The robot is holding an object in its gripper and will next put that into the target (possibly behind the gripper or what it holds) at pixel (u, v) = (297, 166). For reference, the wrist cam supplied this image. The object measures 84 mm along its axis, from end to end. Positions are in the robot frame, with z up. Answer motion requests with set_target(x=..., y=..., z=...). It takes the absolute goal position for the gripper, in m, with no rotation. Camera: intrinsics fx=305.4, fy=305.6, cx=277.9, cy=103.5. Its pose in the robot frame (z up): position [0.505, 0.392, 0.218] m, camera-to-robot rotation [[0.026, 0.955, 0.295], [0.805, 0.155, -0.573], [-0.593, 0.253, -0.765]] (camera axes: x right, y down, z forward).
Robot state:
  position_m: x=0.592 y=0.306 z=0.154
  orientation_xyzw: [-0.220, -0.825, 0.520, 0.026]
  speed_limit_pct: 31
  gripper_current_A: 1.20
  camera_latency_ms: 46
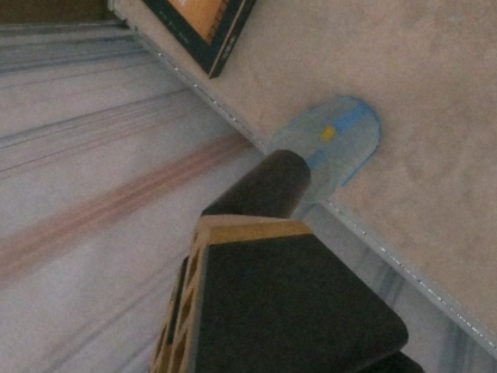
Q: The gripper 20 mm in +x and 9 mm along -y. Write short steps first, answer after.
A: Now at x=0.592 y=0.306 z=0.154
Move by x=0.020 y=-0.009 z=0.000
x: 0.592 + 0.020 = 0.612
y: 0.306 - 0.009 = 0.297
z: 0.154 + 0.000 = 0.154
So: set_target(x=0.612, y=0.297, z=0.154)
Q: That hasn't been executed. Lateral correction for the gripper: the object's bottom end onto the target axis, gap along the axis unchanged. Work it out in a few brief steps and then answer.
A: Now at x=0.592 y=0.306 z=0.154
Move by x=-0.005 y=0.005 z=0.000
x: 0.592 - 0.005 = 0.587
y: 0.306 + 0.005 = 0.311
z: 0.154 + 0.000 = 0.154
So: set_target(x=0.587, y=0.311, z=0.154)
